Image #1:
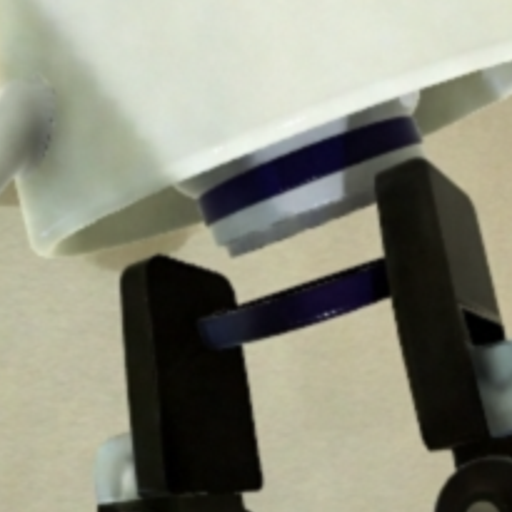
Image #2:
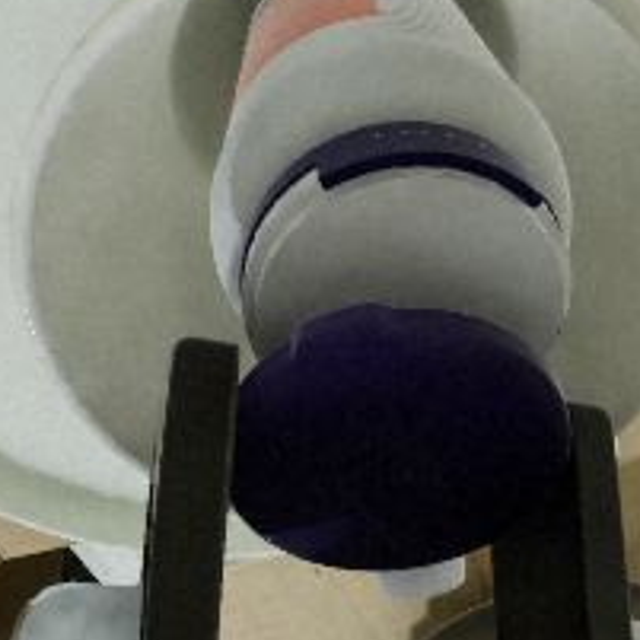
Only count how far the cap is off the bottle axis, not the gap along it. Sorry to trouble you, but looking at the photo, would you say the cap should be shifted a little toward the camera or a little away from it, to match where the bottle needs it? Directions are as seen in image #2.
toward

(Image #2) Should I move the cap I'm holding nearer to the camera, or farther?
I should move it nearer.

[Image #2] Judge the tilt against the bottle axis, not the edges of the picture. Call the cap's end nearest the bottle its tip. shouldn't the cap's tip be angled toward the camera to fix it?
no

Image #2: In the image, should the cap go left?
No

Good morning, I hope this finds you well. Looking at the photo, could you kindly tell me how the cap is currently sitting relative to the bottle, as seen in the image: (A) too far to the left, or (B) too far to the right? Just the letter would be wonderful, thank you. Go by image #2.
A

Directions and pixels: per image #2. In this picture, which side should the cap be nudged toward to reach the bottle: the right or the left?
It should be nudged toward the right.
